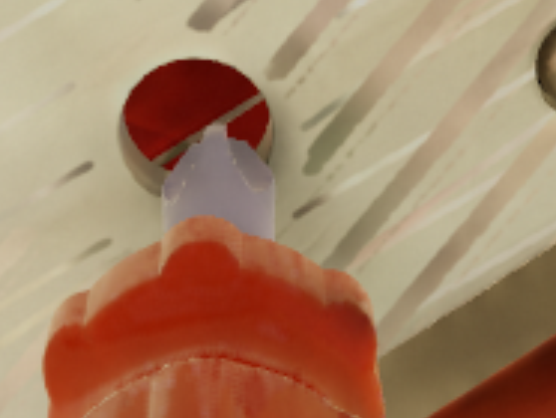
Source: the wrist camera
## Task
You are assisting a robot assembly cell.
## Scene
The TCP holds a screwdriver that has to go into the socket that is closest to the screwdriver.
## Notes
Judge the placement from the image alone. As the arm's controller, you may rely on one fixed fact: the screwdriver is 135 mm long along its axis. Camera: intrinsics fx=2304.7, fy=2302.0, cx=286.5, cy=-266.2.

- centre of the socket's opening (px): (195, 132)
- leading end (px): (219, 148)
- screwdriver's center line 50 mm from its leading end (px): (218, 354)
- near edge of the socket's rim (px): (196, 58)
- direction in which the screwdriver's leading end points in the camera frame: [-0.03, -0.13, 0.99]
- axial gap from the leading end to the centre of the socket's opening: 0.1 mm
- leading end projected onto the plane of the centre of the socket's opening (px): (219, 148)
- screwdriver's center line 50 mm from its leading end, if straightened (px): (219, 353)

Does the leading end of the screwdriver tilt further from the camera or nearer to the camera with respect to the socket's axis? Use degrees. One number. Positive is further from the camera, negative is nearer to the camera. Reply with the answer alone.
0

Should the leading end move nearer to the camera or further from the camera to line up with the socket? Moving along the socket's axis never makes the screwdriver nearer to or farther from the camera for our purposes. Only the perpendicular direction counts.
nearer

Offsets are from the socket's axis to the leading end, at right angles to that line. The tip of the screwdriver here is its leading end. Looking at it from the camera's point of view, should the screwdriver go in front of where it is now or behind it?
front
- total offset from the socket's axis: 2.7 mm
